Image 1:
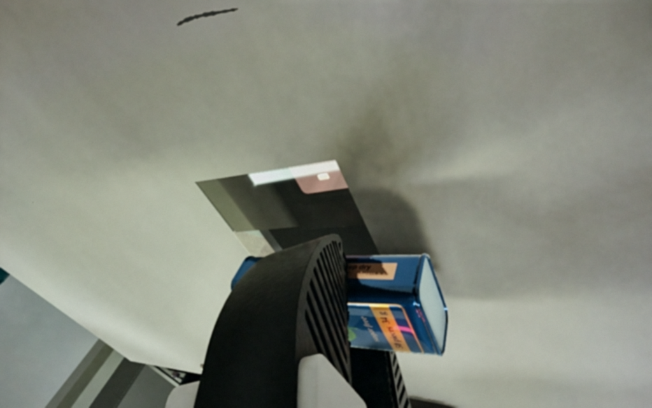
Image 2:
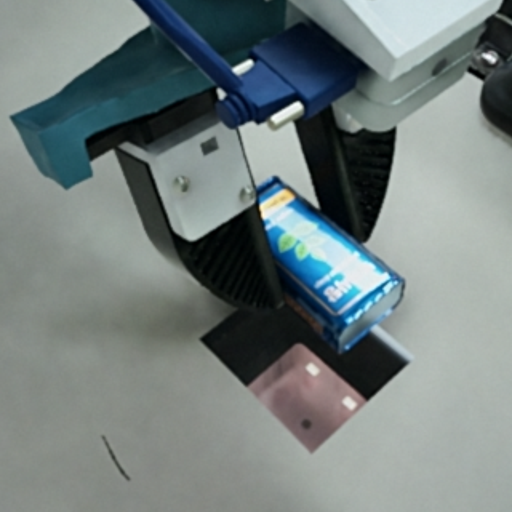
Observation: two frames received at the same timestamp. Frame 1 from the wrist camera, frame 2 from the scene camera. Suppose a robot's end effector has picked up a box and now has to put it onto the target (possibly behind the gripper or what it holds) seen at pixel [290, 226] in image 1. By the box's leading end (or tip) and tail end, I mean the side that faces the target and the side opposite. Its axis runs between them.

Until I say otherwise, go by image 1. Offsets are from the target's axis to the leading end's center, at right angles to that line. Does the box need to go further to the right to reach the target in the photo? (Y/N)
N
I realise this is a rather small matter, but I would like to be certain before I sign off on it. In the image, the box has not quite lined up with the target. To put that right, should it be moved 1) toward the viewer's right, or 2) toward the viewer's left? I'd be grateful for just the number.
2
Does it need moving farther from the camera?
No.
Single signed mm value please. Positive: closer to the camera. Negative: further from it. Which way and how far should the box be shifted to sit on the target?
2.2
